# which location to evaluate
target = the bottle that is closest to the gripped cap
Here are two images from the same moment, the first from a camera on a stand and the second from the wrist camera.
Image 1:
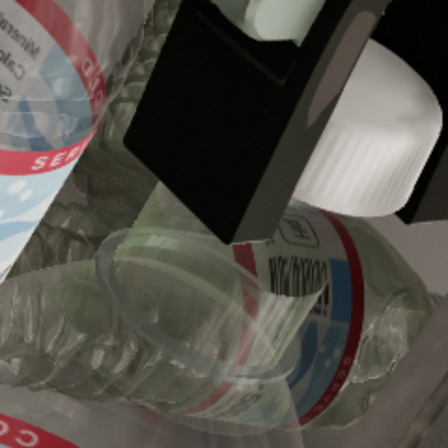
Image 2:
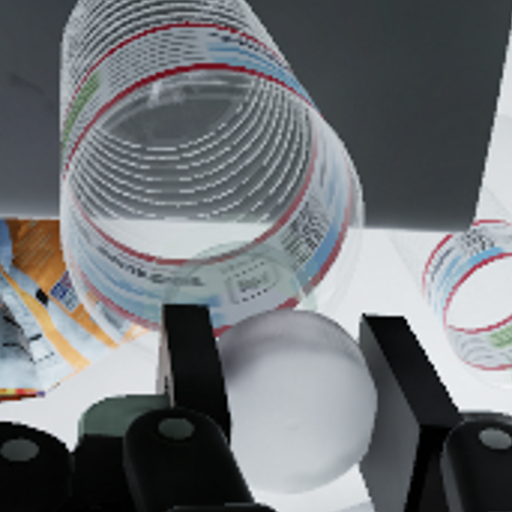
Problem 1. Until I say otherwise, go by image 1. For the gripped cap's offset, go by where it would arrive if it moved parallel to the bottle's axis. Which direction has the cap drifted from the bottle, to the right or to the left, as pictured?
It has drifted to the right.
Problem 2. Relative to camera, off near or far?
Far
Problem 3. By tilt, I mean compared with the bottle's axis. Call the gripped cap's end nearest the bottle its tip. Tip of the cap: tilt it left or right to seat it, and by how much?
Left by 5°
